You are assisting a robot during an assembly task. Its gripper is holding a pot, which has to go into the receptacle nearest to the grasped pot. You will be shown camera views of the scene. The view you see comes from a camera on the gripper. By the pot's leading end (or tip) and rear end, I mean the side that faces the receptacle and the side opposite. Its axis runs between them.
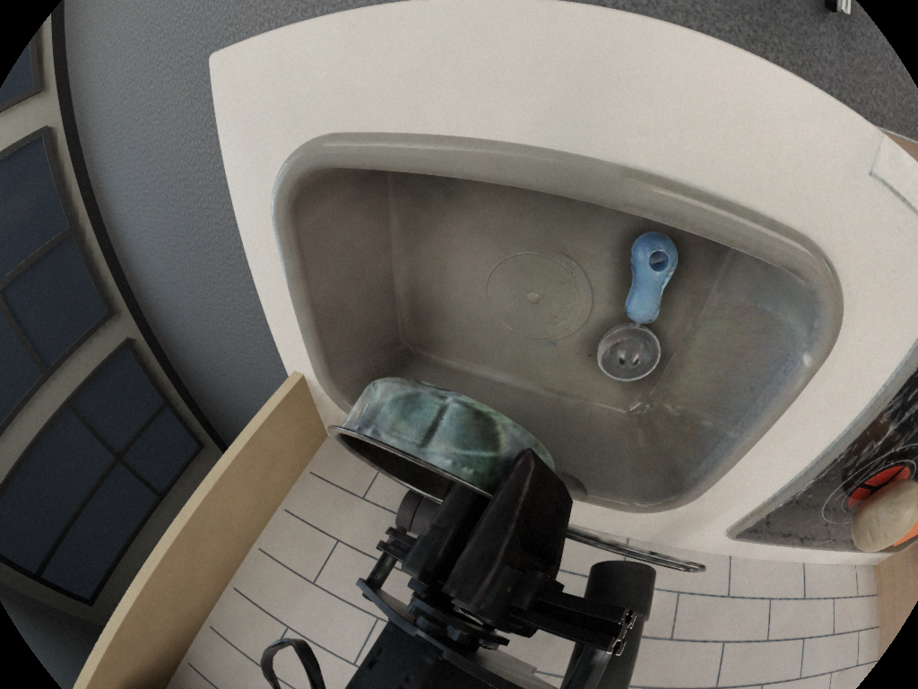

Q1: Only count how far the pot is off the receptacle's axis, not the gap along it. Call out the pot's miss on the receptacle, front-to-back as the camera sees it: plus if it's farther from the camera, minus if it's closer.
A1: +22 mm
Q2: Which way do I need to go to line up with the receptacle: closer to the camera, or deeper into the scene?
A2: Closer to the camera.
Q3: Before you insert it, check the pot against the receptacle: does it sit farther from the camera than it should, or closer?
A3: Farther
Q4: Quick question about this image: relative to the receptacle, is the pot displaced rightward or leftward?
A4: It's displaced leftward.
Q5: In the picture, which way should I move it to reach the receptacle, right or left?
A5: right
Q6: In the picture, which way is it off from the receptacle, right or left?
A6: left
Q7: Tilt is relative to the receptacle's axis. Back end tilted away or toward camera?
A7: away
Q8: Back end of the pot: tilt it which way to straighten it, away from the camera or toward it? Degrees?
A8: Toward the camera, 16°
